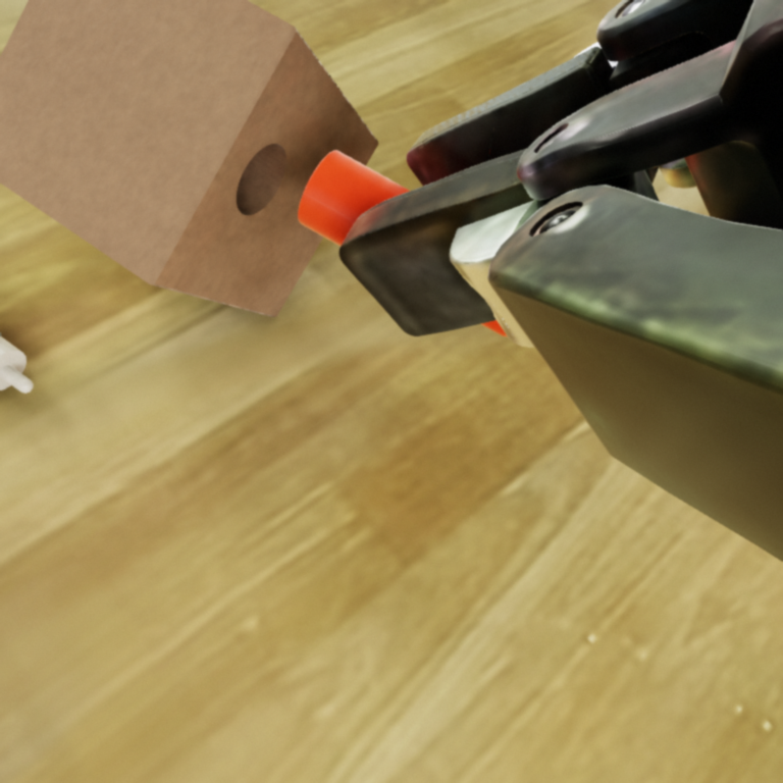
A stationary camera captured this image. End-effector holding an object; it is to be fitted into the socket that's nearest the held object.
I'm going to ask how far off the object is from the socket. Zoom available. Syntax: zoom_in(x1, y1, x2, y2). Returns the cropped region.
zoom_in(100, 0, 370, 270)
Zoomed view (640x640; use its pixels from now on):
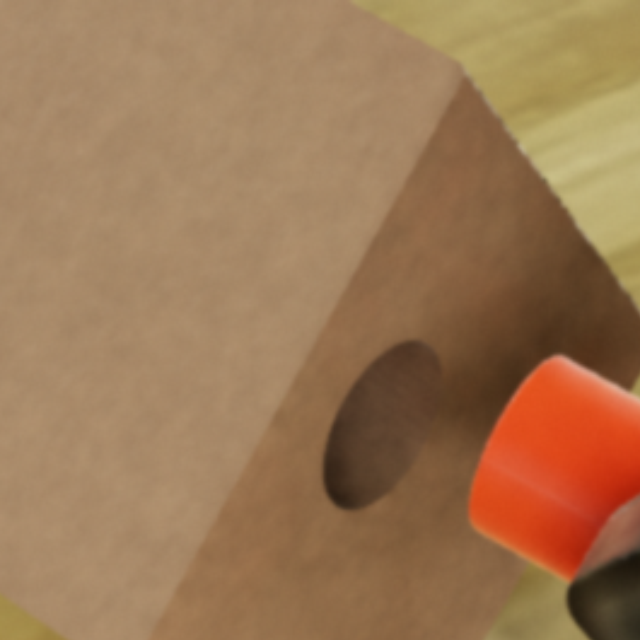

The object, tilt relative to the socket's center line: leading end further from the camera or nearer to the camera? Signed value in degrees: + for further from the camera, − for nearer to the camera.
-8

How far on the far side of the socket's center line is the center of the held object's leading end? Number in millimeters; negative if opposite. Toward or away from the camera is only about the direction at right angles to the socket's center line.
-7.6

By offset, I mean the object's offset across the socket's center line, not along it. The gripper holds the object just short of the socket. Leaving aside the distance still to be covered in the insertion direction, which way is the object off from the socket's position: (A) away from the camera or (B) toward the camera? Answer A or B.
B
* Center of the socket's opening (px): (384, 427)
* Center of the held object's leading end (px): (518, 443)
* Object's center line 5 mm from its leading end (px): (574, 475)
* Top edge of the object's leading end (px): (562, 356)
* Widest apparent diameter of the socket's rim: 186 px
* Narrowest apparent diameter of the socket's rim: 92 px
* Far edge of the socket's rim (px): (422, 448)
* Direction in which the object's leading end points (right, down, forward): [-0.86, -0.50, 0.06]
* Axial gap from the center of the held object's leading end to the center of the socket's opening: 14.5 mm
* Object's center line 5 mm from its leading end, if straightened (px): (571, 475)
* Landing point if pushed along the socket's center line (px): (368, 353)
